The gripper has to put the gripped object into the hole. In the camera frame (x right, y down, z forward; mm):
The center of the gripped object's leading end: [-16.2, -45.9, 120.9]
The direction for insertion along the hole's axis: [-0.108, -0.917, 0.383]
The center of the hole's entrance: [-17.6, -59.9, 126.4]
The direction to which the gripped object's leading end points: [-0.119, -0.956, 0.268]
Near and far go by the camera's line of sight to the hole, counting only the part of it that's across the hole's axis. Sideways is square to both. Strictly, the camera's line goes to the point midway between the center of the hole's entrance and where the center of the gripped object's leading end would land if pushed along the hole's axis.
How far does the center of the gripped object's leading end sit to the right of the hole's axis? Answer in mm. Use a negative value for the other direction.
0

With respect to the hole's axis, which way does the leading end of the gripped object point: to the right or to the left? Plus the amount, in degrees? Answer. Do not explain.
left, 1°

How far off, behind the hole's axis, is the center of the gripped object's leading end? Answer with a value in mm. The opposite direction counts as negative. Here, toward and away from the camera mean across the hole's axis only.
0

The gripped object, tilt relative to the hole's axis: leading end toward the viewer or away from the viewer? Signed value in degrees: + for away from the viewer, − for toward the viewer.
-7
